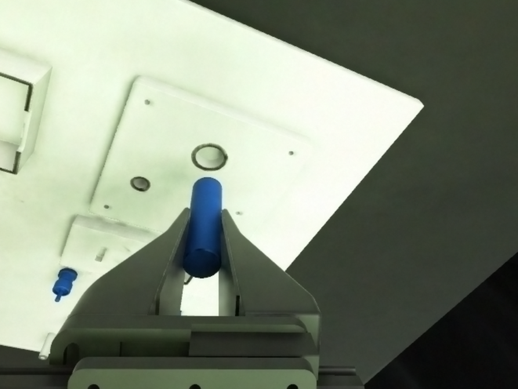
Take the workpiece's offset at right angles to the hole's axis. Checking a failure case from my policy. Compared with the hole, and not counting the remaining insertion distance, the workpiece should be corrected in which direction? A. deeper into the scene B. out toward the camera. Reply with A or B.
A
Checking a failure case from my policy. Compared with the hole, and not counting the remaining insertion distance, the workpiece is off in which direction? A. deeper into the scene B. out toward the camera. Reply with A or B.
B
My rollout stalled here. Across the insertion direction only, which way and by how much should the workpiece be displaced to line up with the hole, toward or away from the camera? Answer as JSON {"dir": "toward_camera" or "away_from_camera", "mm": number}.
{"dir": "away_from_camera", "mm": 4.8}
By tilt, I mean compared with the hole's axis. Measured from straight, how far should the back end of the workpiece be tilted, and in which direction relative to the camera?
10.1°, away from the camera
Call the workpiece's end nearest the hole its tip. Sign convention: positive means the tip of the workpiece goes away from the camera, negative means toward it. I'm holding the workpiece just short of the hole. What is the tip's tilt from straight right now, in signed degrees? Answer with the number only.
10.1
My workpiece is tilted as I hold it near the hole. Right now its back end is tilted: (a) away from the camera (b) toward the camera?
b
